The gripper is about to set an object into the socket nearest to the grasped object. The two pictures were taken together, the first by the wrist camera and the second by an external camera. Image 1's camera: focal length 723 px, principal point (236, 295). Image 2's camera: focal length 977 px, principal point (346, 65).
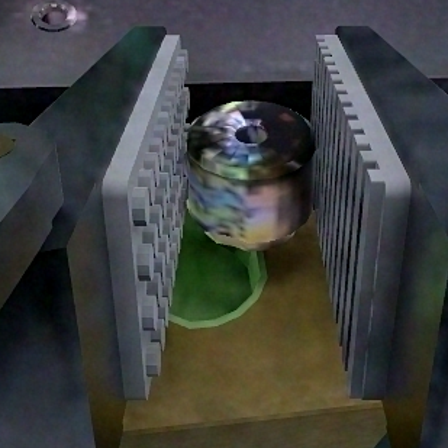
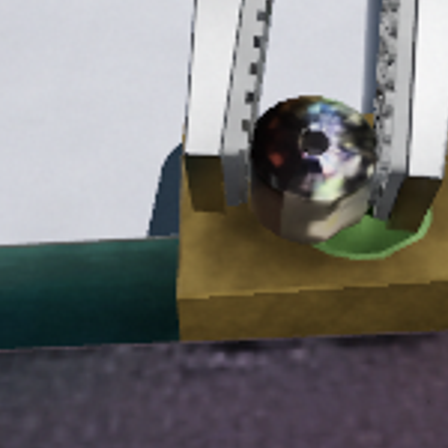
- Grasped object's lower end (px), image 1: (250, 225)
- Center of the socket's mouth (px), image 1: (194, 261)
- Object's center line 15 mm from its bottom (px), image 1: (250, 144)
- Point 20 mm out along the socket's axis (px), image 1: (198, 184)
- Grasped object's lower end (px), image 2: (306, 206)
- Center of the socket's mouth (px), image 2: (359, 208)
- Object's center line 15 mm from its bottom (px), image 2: (313, 149)
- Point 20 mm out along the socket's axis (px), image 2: (364, 107)
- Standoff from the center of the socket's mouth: 4.0 mm
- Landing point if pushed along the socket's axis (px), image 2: (306, 226)
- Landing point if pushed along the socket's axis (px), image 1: (247, 238)
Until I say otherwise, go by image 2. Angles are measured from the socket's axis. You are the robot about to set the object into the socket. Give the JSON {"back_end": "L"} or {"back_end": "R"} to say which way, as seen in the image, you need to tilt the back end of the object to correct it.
{"back_end": "L"}
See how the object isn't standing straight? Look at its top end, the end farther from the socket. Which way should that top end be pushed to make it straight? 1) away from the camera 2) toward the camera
1
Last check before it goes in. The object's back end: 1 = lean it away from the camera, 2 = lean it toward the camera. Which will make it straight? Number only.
1
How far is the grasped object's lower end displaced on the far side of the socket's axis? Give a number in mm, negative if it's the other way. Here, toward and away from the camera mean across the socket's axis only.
-4.5
